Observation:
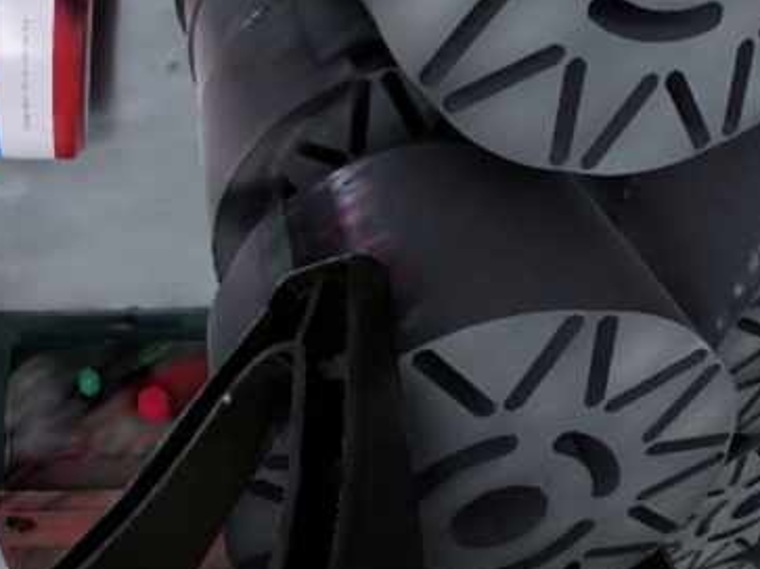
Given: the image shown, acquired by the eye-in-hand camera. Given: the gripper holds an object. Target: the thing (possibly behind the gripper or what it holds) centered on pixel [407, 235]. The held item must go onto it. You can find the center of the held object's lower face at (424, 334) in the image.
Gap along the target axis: 22 mm
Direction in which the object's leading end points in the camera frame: [-0.27, -0.49, 0.83]

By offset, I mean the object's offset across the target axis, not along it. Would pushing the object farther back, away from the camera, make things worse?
Yes

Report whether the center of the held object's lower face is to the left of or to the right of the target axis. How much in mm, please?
4 mm left
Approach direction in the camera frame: [-0.30, -0.59, 0.75]
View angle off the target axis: 44°
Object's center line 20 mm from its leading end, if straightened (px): (461, 423)
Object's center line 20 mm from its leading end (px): (457, 415)
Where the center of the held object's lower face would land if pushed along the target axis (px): (392, 251)

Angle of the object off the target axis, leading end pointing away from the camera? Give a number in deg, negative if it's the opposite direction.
7
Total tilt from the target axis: 7°
